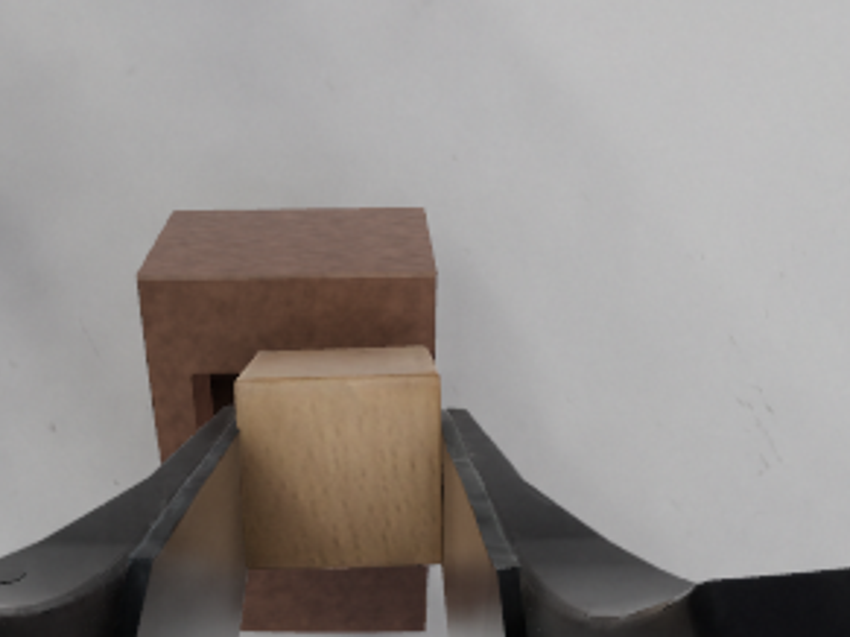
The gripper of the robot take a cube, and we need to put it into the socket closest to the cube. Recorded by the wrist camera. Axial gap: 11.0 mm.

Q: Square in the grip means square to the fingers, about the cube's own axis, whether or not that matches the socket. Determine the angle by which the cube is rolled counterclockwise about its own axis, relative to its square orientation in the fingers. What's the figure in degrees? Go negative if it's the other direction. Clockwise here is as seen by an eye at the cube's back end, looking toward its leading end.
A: +1
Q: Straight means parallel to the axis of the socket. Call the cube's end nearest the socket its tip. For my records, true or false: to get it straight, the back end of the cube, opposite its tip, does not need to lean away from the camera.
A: False
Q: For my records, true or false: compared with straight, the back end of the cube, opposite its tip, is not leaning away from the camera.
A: True
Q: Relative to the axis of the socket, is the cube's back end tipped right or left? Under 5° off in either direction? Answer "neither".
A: neither
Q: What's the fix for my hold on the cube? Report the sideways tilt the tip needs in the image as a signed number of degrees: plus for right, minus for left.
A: -2°
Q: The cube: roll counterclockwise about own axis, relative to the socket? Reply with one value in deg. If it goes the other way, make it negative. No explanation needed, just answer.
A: +1
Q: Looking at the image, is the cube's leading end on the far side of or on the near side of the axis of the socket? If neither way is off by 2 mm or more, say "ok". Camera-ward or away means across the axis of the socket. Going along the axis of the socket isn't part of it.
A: Near side
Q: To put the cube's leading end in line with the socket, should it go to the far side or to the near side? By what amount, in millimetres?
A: 11.6 mm to the far side
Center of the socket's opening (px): (278, 443)
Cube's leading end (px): (345, 430)
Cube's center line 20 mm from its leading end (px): (342, 458)
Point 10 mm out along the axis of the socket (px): (274, 473)
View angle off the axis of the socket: 34°
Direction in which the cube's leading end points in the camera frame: [0.02, -0.04, 1.00]
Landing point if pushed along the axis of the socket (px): (346, 399)
